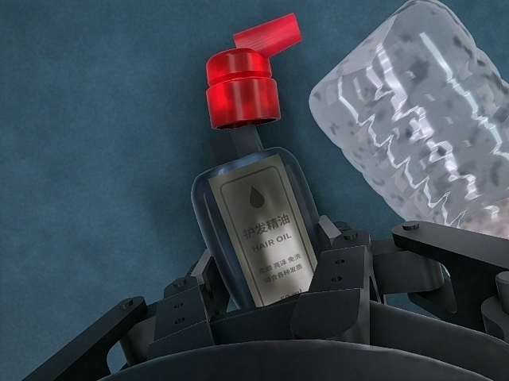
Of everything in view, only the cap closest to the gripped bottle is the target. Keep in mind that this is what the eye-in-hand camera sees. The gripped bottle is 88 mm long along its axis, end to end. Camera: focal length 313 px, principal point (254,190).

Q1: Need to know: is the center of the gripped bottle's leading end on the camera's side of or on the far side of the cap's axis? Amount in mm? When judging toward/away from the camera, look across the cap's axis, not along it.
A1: Unclear from this view: somewhere between 4 mm to the camera's side and 15 mm to the far side. A closer look or another angle would help.
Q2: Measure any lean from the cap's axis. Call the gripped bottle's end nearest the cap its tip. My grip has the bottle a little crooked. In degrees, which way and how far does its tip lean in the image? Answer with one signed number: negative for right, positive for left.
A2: 11°
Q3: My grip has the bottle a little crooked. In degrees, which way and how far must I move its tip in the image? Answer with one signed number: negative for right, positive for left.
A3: -11°
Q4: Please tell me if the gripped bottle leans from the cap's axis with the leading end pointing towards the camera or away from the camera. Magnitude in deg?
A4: away, 1°
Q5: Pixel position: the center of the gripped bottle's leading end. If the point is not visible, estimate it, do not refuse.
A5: (227,133)
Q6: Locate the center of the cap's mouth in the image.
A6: (246,123)
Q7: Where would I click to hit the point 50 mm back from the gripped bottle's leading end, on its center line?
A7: (264,235)
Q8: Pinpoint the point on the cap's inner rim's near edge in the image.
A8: (247,120)
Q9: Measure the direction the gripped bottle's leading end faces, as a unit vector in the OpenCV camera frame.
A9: [-0.34, -0.93, -0.11]
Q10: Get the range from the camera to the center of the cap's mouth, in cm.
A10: 14.5 cm
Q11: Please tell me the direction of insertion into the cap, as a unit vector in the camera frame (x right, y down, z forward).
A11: [-0.14, -0.98, -0.11]
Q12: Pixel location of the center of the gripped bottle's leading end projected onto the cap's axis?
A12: (247,131)
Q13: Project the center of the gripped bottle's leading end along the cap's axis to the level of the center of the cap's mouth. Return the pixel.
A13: (226,126)
